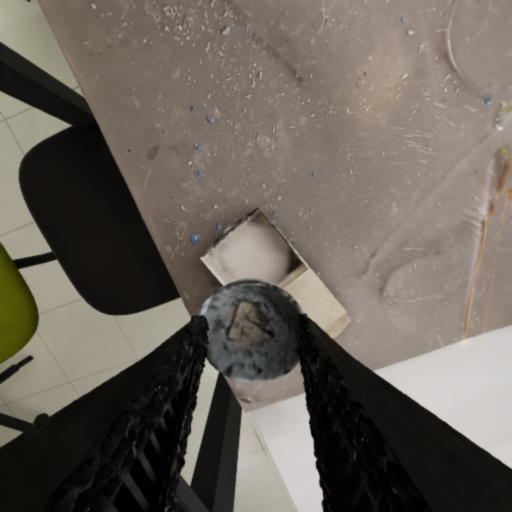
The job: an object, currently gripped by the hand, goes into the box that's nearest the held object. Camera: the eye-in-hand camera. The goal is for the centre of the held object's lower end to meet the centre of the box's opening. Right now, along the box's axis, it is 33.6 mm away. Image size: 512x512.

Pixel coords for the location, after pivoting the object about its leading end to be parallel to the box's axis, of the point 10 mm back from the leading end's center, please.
x=251, y=332

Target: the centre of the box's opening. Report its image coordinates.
x=255, y=264

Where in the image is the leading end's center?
x=251, y=322

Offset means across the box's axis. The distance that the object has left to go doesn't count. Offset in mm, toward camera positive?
-23 mm

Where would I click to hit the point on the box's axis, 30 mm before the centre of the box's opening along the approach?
x=254, y=277

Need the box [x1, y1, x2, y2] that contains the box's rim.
[201, 208, 308, 313]

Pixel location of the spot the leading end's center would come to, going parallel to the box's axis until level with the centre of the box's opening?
x=253, y=296

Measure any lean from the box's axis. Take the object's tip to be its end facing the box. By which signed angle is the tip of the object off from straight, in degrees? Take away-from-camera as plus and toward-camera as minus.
+5°

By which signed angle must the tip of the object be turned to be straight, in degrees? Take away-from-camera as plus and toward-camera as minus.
-5°
